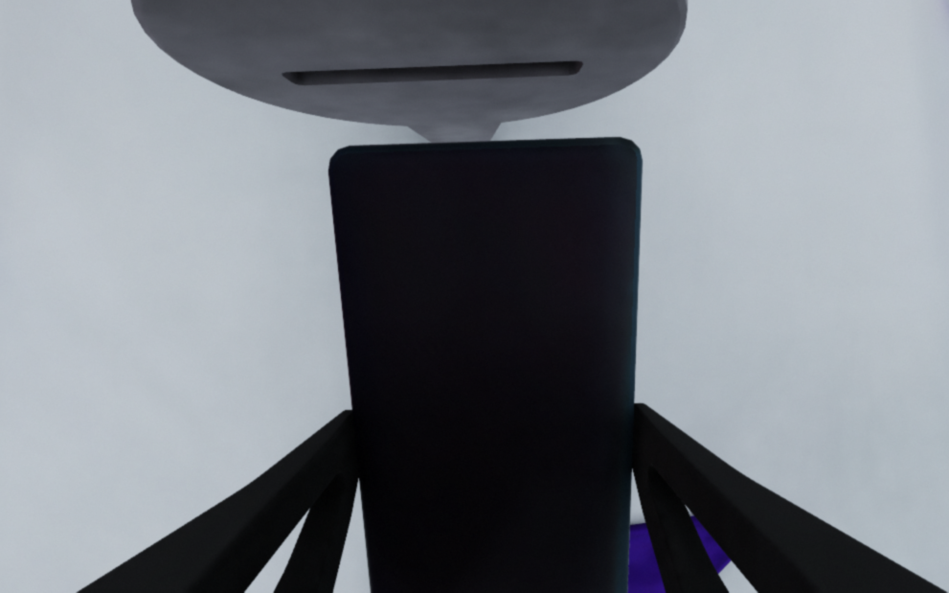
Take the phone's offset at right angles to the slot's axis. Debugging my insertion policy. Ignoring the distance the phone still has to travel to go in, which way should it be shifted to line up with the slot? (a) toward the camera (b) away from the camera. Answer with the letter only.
b
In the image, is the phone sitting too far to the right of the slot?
Yes
